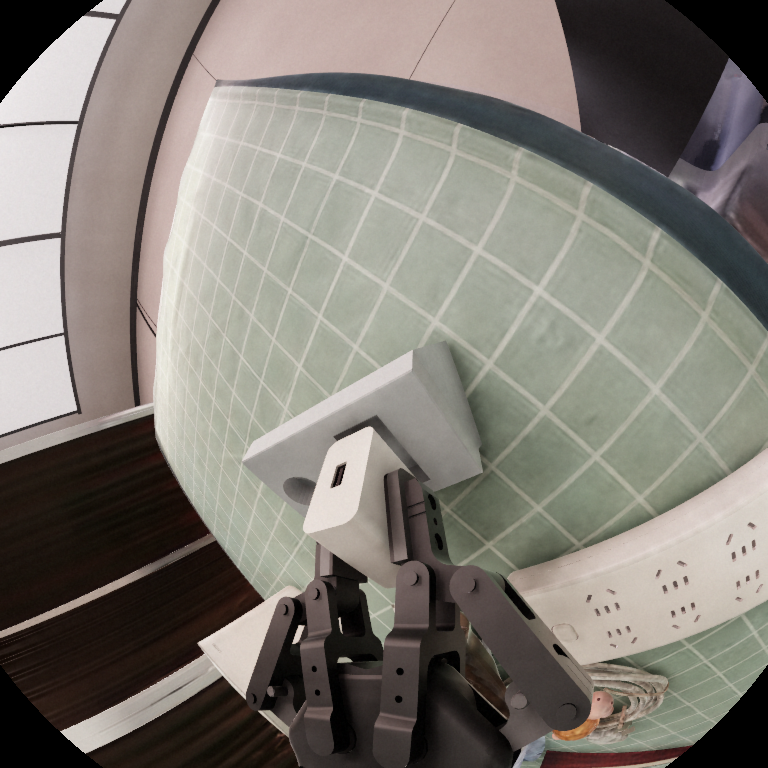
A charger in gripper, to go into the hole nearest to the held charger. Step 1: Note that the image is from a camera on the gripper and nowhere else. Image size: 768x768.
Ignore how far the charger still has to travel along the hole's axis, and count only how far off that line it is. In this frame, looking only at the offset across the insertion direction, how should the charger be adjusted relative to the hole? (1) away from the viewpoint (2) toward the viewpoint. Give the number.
1

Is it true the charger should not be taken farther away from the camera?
No
